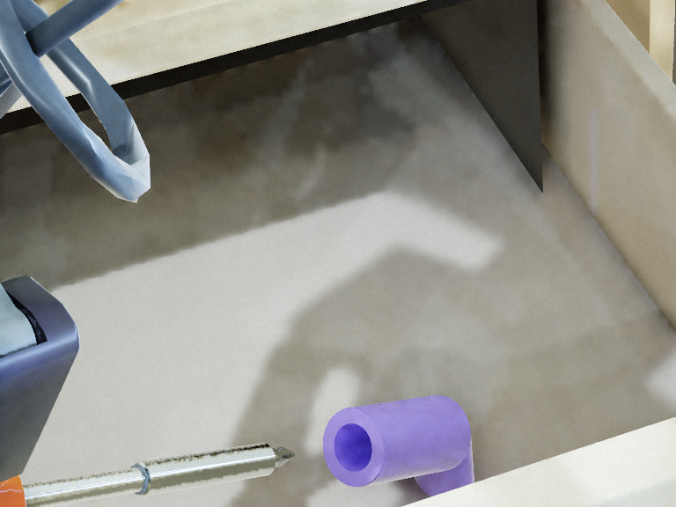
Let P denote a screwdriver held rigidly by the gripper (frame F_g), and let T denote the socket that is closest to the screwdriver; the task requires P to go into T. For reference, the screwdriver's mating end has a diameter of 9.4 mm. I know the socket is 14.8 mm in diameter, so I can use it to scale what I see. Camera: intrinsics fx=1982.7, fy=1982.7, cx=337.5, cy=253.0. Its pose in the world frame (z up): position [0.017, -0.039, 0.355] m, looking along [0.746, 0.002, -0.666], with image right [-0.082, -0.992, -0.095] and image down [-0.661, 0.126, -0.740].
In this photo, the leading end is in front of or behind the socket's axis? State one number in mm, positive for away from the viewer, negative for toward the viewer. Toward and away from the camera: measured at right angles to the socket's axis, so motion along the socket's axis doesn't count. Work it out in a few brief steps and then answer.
Leading end at [293, 454], socket at [352, 447]
Gap along the axis ≈ 29.2 mm
Pushed straight in, it lands at [356, 443]
Its miss has a component of 4.1 px toward the viewer
Scale that way ≈ 2.55 px/mm
Offset = 4.1 / 2.55 = 1.6 mm
Answer: -1.6
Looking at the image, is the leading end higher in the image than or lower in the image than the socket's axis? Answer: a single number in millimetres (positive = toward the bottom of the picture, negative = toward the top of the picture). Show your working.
Leading end at [293, 454], socket at [352, 447]
Gap along the axis ≈ 29.2 mm
Pushed straight in, it lands at [356, 443]
Its miss has a component of 3.0 px toward the top of the picture
Scale that way ≈ 3.31 px/mm
Offset = 3.0 / 3.31 = 0.9 mm
Answer: -0.9
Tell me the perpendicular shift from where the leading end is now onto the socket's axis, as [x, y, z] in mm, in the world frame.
[0.0, 1.2, -1.4]
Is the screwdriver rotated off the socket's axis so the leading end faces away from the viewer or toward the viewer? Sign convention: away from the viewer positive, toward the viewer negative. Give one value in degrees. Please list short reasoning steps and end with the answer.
If it were straight, the screwdriver would be seen about 41° from end-on
It's seen about 48° from end-on
Its rear end leans 48 - 41 = 7° away from the viewer, so its leading end points toward the viewer
Answer: -7
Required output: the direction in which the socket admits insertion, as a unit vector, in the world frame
[0.55, -0.63, -0.55]
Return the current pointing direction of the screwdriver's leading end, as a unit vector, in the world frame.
[0.49, -0.71, -0.50]
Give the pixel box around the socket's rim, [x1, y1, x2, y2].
[334, 423, 371, 471]
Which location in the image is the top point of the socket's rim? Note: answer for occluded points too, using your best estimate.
[348, 423]
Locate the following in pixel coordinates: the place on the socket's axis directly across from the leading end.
[290, 458]
